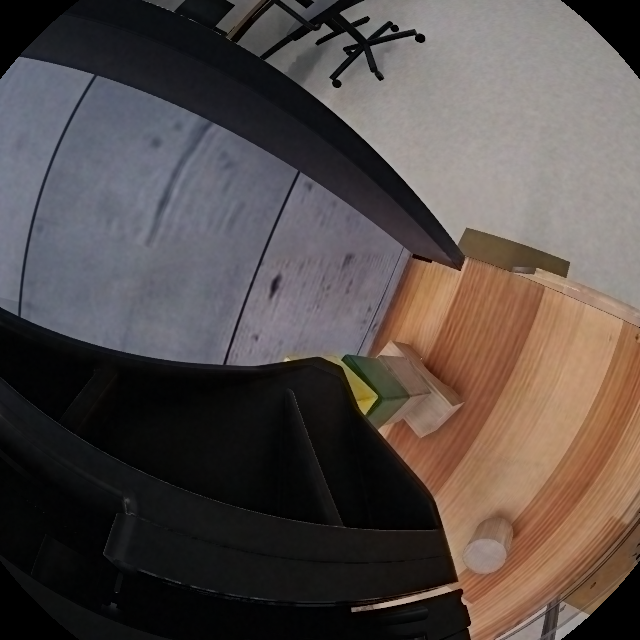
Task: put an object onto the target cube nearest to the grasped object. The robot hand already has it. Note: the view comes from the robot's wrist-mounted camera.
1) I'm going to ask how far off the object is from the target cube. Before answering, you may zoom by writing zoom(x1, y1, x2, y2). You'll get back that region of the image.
zoom(300, 340, 450, 490)
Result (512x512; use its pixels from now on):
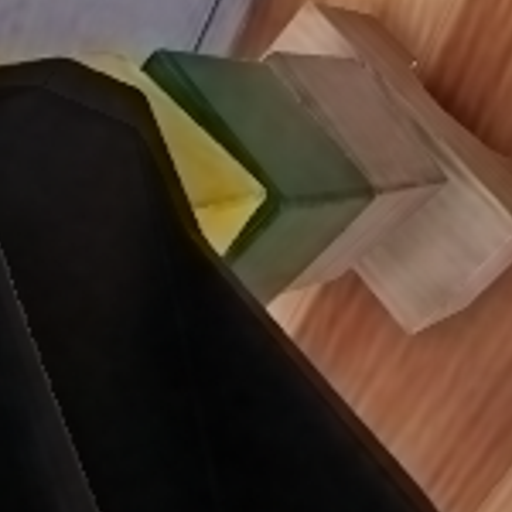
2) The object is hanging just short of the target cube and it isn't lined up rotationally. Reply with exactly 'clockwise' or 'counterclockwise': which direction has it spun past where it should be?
counterclockwise
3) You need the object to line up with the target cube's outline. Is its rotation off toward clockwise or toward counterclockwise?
It's off toward counterclockwise.
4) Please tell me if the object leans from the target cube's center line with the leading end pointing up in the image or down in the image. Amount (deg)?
Up, 5°
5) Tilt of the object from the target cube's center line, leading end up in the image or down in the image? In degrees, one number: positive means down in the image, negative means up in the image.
-5
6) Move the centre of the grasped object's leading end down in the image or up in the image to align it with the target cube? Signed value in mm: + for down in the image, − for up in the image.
-0.6
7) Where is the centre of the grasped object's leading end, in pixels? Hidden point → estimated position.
(139, 199)
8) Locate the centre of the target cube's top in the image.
(153, 193)
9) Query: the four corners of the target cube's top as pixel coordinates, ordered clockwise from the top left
(154, 42), (285, 206), (150, 342), (44, 181)
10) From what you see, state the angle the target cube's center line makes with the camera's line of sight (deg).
39°
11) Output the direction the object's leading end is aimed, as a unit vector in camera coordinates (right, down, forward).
[0.68, 0.09, 0.73]
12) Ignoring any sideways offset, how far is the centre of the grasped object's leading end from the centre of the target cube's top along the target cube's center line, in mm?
2.9 mm
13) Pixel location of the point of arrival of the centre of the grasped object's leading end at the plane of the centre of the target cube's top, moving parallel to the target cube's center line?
(153, 198)
